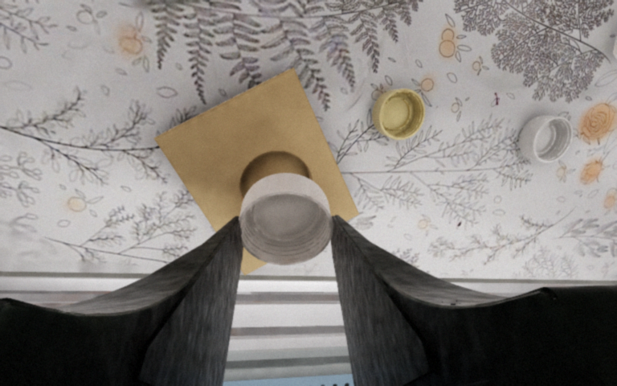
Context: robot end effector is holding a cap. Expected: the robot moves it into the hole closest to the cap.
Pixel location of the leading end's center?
[285, 208]

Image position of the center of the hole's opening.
[277, 187]

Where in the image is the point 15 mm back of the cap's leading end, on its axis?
[285, 229]

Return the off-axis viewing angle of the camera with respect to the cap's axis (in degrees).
36 degrees

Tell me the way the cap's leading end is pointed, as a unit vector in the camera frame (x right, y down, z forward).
[-0.07, -0.55, 0.83]

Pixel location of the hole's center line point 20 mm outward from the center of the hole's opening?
[281, 198]

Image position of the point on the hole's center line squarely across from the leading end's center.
[285, 207]

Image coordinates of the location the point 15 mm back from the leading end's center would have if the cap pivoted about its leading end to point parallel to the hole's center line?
[290, 220]

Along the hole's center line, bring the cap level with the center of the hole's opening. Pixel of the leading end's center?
[277, 188]

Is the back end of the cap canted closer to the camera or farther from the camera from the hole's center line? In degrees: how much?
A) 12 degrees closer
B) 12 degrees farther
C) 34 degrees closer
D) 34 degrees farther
B

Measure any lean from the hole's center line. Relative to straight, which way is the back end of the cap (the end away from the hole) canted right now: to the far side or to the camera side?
Far side

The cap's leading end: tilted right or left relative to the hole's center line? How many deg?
Right, 13 degrees

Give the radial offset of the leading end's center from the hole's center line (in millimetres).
0.6 mm
